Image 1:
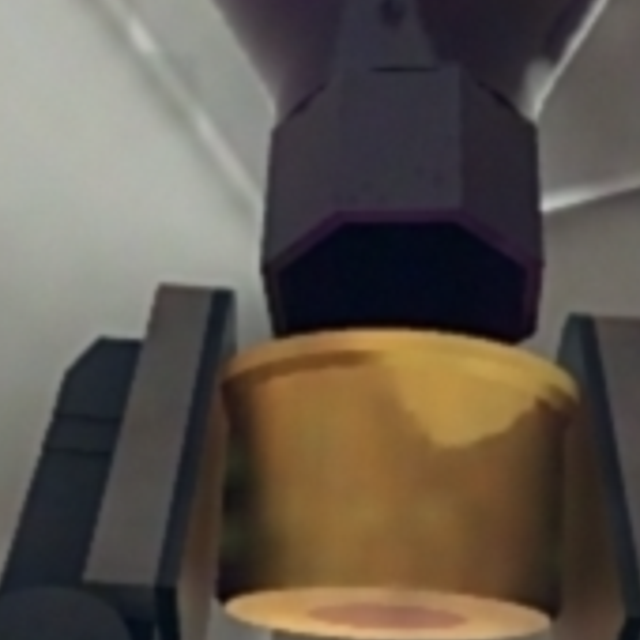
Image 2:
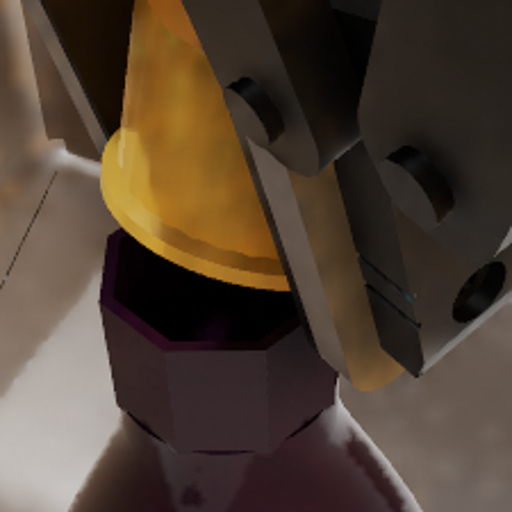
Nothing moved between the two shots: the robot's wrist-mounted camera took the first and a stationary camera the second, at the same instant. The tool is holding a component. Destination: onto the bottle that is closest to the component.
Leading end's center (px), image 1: (396, 399)
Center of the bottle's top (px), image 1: (402, 302)
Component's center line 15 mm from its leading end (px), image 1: (389, 561)
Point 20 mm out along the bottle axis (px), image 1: (399, 500)
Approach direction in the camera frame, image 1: [0.03, -0.88, 0.48]
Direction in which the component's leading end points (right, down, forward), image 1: [0.05, -0.97, 0.25]
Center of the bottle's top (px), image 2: (218, 266)
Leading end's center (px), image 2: (261, 194)
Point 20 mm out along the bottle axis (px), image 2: (206, 108)
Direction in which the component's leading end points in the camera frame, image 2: [-0.16, 0.74, 0.66]
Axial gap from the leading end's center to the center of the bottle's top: 6.4 mm
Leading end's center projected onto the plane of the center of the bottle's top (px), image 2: (263, 241)
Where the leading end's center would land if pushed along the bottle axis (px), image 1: (397, 341)
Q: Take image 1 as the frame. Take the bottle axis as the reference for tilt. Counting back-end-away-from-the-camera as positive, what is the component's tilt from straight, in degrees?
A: 14 degrees
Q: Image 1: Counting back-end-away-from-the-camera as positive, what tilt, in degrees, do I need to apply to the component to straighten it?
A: -14 degrees
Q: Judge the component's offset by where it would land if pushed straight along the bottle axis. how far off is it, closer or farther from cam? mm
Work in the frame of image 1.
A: farther, 5.9 mm
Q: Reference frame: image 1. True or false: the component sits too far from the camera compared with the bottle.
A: True
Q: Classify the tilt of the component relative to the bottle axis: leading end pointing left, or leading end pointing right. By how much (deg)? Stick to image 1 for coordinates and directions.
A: Right, 1 degree
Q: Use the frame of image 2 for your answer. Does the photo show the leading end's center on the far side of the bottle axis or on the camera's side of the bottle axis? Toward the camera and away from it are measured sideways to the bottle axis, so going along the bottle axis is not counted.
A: Far side
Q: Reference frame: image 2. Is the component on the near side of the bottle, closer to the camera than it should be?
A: No
